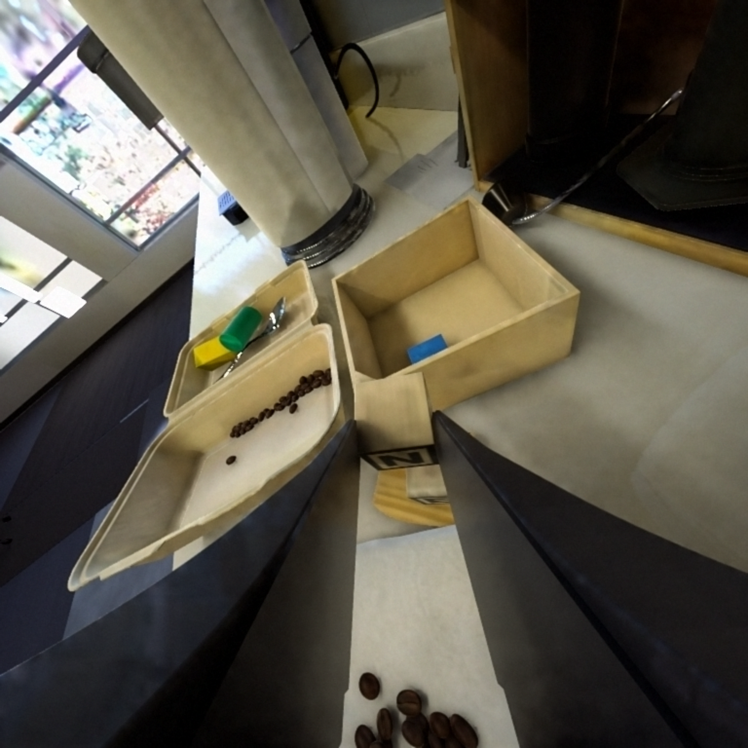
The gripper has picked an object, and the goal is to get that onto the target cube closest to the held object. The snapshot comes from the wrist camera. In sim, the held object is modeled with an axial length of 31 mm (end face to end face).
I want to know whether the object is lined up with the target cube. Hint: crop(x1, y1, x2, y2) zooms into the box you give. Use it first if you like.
crop(330, 310, 510, 490)
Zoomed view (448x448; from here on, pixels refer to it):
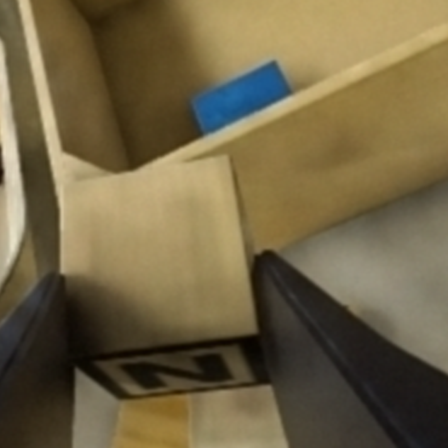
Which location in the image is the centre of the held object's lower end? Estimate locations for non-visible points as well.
(187, 313)
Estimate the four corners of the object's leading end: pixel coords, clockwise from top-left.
(110, 253), (251, 231), (278, 385), (117, 402)
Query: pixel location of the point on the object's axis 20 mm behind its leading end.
(165, 275)
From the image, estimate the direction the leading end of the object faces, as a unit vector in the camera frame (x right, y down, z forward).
[0.27, 0.50, 0.82]
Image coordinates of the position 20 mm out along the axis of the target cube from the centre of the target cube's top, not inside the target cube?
(219, 371)
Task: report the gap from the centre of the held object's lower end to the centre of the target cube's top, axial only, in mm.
33.2
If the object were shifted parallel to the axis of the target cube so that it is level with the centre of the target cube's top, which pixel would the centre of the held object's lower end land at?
(239, 358)
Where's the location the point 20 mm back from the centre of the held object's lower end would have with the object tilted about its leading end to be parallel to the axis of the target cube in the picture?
(144, 277)
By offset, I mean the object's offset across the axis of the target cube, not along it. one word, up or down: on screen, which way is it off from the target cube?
up
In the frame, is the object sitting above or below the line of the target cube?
Above
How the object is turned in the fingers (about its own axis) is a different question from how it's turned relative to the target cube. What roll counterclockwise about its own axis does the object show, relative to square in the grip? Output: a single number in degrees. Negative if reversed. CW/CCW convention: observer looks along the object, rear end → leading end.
-1
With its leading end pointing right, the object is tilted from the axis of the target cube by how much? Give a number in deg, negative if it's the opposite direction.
-11
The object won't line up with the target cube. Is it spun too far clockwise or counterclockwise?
It's spun 3° too far counterclockwise.
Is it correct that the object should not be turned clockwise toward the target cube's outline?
No
